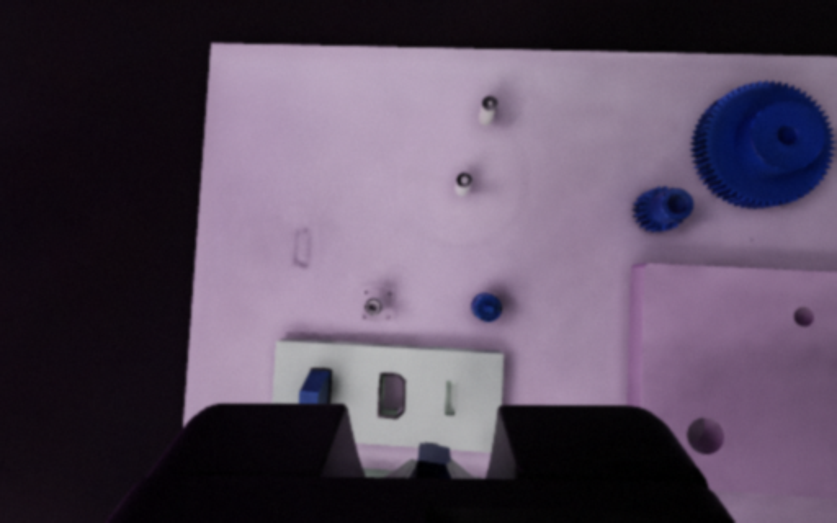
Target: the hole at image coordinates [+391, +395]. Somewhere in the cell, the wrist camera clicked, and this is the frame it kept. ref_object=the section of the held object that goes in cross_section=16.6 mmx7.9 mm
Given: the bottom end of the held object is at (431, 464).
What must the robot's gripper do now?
Swing the held object's rear end 4° away from the camera, pivoting on its leading end. Roll it 5° counterclockwise, as seen from its rear end. Move the held object 23.1 mm left and 13.6 mm towards the camera. Then slide it straight in.
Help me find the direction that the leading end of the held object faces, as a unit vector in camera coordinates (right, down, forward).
[0.04, 0.11, 0.99]
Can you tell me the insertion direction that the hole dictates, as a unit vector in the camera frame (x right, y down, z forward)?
[0.05, 0.04, 1.00]
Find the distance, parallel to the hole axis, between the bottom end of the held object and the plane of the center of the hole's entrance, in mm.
Can't tell exactly at this size: probably 17 to 38 mm. A closer look would help.
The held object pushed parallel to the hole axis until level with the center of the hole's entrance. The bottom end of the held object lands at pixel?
(432, 432)
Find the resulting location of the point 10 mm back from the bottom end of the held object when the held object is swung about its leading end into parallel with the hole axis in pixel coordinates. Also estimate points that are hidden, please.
(431, 476)
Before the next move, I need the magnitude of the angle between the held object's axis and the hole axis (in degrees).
4°
